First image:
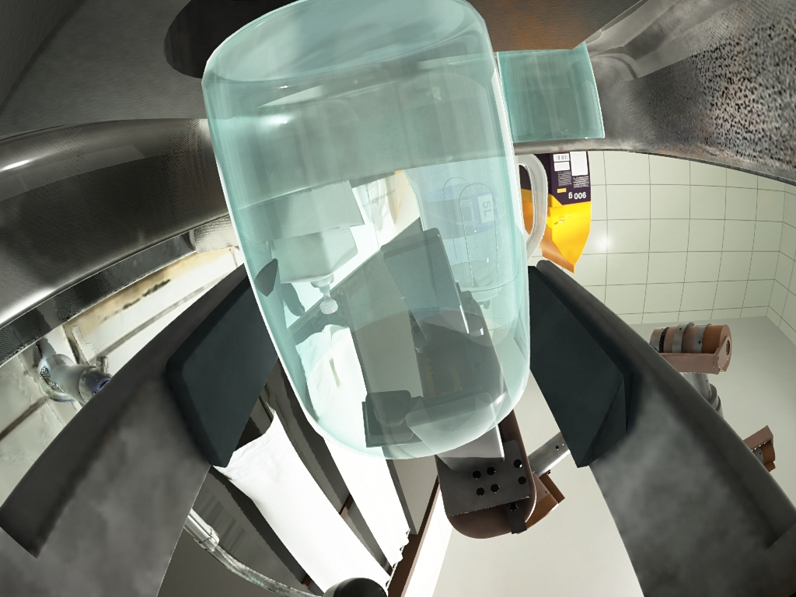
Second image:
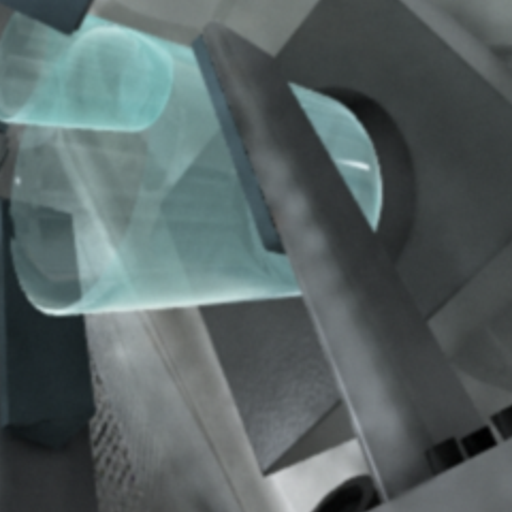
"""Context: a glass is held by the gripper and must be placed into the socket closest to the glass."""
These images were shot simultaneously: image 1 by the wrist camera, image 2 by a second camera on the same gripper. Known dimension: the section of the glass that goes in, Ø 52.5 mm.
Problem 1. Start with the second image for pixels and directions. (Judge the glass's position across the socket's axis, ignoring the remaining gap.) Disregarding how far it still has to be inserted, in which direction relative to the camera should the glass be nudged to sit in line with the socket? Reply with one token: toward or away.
toward
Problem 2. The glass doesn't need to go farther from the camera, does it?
No, it doesn't.
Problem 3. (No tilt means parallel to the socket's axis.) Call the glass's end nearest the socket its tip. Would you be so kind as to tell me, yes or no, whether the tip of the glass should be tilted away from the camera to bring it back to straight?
Yes
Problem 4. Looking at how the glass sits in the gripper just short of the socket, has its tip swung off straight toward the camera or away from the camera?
Its tip has swung 2° toward the camera.
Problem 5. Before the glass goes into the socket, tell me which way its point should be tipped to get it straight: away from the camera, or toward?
Away
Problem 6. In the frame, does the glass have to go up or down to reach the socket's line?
It has to go up in the frame.
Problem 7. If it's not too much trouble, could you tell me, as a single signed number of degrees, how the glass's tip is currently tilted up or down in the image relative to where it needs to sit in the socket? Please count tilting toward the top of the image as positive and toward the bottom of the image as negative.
-3°
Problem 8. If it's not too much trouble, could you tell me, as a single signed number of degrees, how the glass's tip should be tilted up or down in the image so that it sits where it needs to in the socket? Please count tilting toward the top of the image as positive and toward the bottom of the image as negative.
+3°
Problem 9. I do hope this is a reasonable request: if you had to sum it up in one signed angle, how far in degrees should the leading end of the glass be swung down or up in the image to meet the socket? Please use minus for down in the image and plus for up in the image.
+3°
